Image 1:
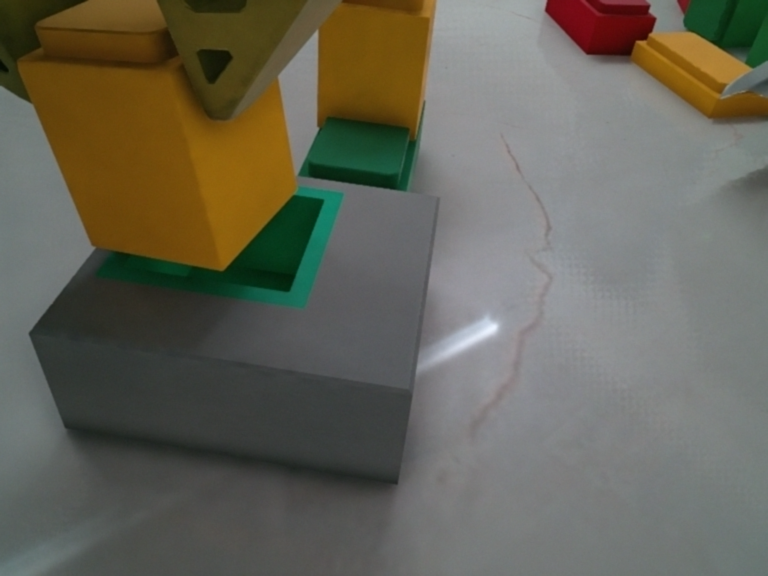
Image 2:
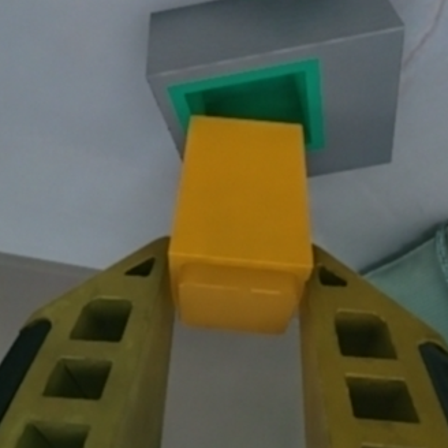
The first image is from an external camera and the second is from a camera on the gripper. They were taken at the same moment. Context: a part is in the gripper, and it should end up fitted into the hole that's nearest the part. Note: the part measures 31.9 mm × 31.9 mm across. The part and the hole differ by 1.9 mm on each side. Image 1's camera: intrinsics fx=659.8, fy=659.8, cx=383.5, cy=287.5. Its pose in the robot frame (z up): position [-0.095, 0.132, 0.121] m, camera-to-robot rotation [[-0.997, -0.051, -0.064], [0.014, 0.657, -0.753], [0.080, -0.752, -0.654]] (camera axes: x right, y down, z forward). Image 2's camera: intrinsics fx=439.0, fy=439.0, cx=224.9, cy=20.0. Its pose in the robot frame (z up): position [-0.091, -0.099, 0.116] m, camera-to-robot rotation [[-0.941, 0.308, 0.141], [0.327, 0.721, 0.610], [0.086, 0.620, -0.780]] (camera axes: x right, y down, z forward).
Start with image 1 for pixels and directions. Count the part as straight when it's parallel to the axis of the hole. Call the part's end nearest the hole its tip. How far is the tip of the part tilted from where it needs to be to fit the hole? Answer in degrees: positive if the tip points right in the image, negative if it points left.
+8°
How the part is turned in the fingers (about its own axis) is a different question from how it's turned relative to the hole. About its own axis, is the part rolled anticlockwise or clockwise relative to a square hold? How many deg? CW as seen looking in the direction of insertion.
5° clockwise
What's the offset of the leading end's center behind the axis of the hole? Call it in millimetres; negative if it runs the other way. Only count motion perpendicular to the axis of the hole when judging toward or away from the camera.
-3.6
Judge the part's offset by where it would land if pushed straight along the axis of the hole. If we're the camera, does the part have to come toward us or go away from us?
away from us
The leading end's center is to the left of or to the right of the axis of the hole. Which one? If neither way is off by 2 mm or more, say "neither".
left
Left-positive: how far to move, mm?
-6.8 mm
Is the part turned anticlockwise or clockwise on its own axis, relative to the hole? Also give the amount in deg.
13° clockwise
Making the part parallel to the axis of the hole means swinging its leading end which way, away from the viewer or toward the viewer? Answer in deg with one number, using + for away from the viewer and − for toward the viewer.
5
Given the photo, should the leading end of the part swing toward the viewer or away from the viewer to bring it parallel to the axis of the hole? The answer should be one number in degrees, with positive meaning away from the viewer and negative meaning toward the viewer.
5
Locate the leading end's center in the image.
(199, 216)
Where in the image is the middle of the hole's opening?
(232, 230)
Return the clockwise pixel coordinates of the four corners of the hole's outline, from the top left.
(185, 178), (325, 199), (289, 292), (122, 266)
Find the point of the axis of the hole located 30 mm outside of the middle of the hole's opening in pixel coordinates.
(221, 107)
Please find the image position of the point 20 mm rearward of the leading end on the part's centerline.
(174, 130)
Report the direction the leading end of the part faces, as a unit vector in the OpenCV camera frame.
[0.07, 0.78, 0.62]
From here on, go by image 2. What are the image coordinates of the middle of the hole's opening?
(252, 120)
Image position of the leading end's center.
(242, 152)
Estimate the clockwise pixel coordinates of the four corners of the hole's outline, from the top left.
(183, 93), (305, 70), (312, 143), (208, 162)
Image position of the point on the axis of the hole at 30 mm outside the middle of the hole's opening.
(268, 212)
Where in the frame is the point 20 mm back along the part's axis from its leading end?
(239, 215)
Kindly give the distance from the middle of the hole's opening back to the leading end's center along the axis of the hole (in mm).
6.8
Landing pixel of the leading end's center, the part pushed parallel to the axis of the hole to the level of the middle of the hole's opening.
(240, 134)
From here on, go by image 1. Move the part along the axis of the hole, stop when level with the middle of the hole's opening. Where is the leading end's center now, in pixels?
(202, 242)
